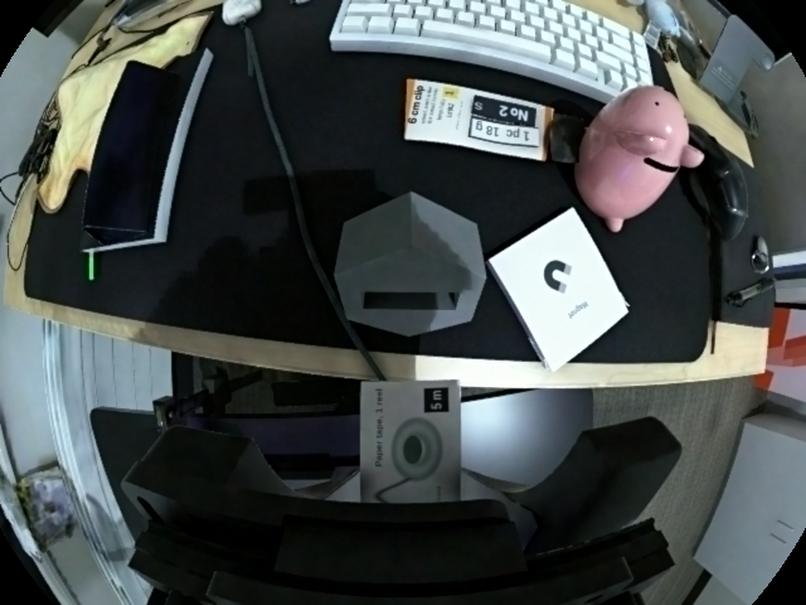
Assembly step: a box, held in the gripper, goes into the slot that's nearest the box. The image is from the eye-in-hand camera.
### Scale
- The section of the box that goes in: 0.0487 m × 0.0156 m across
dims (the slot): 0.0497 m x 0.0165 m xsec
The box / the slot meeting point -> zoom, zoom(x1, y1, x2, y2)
zoom(210, 210, 550, 550)
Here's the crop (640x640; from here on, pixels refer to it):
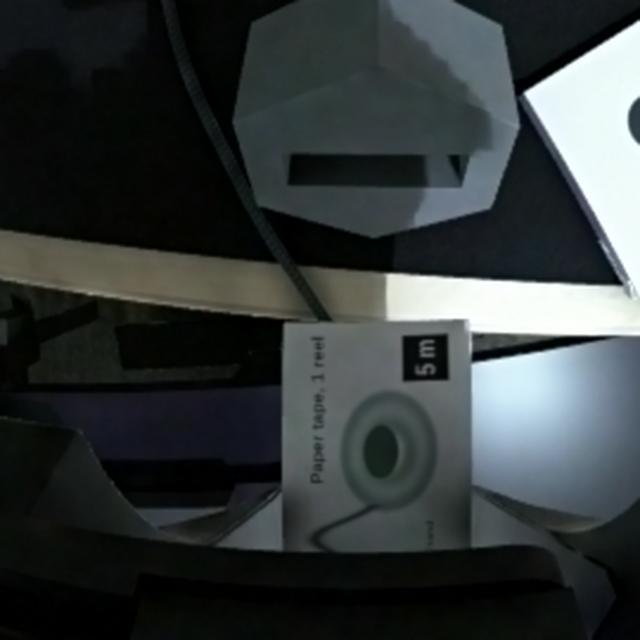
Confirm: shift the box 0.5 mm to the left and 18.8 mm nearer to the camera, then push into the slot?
No. Swing the box's tail end 13 degrees nearer to the camera, pivoting on its leading end. Then make that move, and guide it straight in.
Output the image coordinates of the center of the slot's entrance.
(375, 171)
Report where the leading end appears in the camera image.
(376, 323)
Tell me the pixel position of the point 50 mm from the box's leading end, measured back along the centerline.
(377, 506)
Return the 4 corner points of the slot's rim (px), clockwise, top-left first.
(280, 152), (470, 155), (462, 188), (287, 185)
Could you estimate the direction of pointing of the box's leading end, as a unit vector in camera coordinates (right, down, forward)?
[0.00, -0.94, 0.34]
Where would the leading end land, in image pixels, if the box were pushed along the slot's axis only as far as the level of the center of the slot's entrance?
(377, 205)
